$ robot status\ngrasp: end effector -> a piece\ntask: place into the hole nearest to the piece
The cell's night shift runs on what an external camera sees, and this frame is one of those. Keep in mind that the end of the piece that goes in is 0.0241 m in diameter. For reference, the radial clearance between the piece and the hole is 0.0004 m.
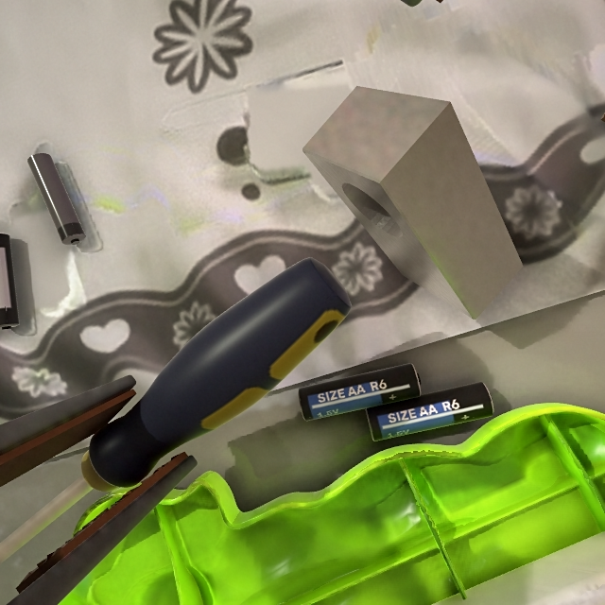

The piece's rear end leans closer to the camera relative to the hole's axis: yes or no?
No
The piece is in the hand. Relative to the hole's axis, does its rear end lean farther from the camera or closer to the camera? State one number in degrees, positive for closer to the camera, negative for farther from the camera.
-9.3
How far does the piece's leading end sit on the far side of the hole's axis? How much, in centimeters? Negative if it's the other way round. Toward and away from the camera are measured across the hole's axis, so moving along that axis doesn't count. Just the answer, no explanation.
-0.41
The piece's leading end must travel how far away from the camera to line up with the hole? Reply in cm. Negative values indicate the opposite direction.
+0.41
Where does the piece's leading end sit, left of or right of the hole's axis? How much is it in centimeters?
0.55 cm right
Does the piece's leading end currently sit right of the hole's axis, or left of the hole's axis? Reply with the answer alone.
Right
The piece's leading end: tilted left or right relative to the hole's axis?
Right
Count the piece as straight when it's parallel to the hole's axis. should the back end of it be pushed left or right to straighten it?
right
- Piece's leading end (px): (335, 278)
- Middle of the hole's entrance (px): (371, 210)
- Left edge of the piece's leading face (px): (314, 253)
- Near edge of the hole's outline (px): (377, 202)
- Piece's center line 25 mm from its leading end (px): (274, 328)
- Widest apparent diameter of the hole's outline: 79 px
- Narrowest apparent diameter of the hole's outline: 18 px
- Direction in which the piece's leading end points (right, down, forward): [0.76, -0.62, -0.19]
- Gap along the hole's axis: 2.39 cm
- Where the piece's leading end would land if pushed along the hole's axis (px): (386, 220)
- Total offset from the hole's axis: 0.68 cm
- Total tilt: 13.1°
